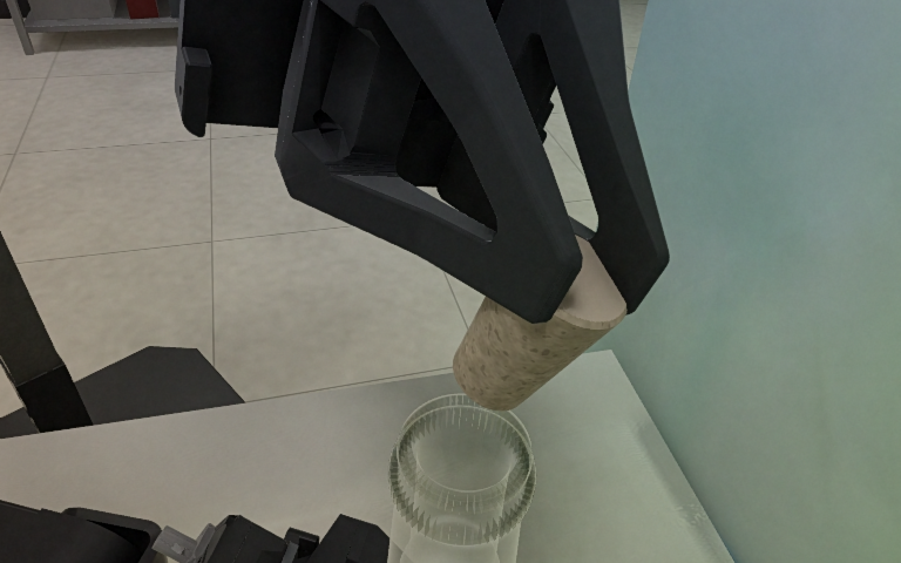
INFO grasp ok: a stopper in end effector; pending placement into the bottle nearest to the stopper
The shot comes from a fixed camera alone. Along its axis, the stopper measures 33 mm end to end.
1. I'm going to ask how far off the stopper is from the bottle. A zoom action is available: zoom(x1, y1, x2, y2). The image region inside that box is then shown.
zoom(340, 263, 640, 563)
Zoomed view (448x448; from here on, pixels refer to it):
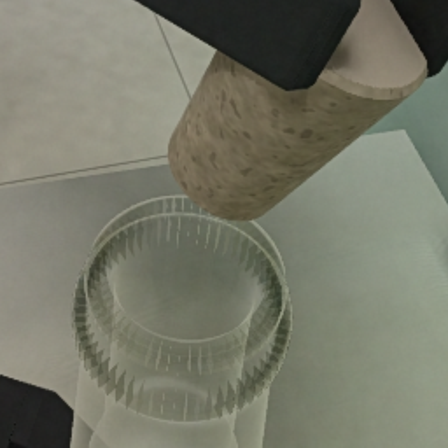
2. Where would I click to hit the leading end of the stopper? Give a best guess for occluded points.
(221, 170)
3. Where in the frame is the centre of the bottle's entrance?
(187, 267)
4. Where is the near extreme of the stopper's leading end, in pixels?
(213, 220)
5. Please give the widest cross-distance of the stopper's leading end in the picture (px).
124
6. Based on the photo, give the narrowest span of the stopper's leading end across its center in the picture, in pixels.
89
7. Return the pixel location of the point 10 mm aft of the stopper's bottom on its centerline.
(254, 129)
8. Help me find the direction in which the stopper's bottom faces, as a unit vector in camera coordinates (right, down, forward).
[-0.40, 0.63, 0.66]
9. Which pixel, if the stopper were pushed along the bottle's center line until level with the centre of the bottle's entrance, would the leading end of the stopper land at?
(213, 225)
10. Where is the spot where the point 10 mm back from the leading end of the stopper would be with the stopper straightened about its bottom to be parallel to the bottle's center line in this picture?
(228, 119)
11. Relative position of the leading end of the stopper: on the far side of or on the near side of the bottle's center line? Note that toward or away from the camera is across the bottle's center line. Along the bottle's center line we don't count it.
far side
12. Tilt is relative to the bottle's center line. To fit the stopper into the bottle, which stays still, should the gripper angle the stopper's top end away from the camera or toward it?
Angle the top end 3 degrees away from the camera.
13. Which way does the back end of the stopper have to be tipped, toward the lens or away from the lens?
Away from the lens
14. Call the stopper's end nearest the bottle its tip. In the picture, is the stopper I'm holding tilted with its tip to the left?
Yes
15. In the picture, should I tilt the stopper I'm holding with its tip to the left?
No
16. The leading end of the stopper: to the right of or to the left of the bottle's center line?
right
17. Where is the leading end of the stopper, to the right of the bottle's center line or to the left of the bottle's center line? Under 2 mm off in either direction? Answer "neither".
right
